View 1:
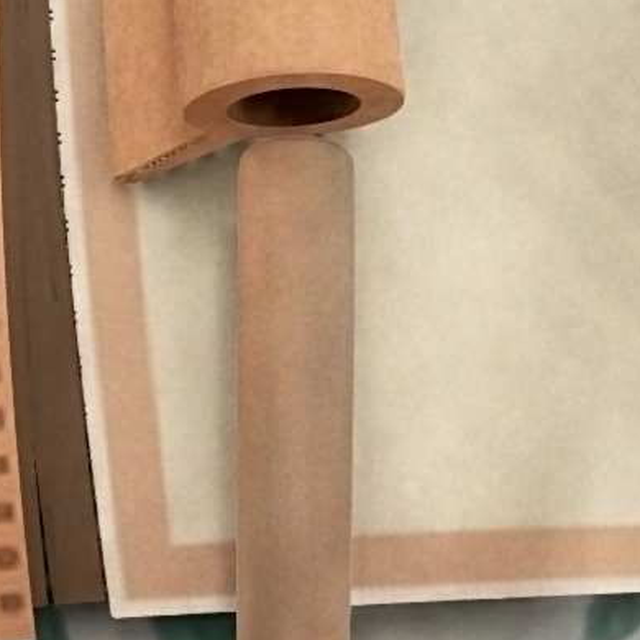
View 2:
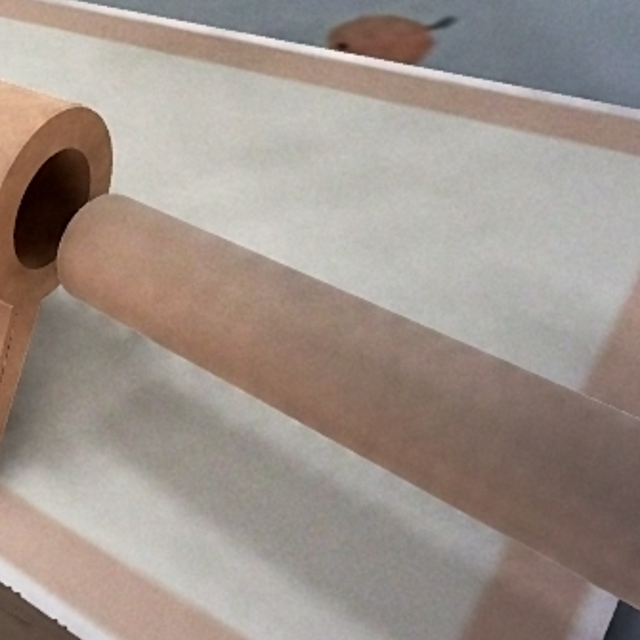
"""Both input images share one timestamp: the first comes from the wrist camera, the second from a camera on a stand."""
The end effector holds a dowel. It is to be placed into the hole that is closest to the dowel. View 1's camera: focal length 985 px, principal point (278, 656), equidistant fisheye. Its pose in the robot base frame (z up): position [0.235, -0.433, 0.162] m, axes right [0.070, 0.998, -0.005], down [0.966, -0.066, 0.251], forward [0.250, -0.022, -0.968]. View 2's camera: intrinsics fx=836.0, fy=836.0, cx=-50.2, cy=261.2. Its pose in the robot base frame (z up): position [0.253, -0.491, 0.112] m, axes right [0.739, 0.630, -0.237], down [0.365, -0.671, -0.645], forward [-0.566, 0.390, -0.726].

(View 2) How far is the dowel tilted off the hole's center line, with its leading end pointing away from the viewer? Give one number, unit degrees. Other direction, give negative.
4
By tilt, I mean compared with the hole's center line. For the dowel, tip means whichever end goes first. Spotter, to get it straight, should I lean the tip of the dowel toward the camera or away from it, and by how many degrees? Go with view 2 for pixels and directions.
Toward the camera, 4°
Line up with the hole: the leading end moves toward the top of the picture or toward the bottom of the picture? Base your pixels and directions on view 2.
Up
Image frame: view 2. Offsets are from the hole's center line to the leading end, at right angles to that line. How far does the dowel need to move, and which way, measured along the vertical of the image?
2.2 mm toward the top
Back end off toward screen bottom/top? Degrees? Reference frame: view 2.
Toward screen bottom, 3°
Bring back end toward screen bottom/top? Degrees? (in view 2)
Toward screen top, 3°
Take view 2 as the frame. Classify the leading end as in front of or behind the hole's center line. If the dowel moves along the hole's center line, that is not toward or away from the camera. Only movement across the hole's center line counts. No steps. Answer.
Behind
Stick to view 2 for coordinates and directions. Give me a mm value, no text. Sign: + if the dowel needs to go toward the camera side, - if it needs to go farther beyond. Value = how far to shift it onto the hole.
3.7
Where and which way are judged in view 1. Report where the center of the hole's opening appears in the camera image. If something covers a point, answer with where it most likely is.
(293, 108)
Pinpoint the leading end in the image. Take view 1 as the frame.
(297, 138)
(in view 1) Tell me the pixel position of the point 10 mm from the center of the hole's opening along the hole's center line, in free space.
(298, 174)
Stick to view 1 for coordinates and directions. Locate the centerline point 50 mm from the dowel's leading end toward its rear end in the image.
(294, 479)
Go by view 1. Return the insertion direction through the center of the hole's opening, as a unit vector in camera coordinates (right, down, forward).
[-0.07, -0.97, -0.25]
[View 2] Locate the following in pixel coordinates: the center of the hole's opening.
(53, 209)
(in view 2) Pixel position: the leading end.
(78, 236)
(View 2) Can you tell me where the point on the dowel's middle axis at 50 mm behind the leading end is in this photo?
(425, 407)
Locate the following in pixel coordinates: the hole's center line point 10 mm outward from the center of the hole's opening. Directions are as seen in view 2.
(111, 233)
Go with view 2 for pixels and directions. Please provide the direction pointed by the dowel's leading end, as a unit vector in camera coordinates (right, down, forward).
[-0.68, -0.40, 0.61]
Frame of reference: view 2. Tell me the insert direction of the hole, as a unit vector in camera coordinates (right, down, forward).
[-0.74, -0.37, 0.57]
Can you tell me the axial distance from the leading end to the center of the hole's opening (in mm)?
3.5 mm
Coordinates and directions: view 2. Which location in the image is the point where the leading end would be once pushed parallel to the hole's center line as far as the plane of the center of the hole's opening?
(59, 228)
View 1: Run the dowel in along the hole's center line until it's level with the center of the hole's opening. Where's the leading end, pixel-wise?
(295, 116)
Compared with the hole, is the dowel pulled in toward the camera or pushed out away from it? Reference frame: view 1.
Pushed out
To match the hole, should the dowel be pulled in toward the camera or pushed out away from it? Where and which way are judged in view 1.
Pulled in
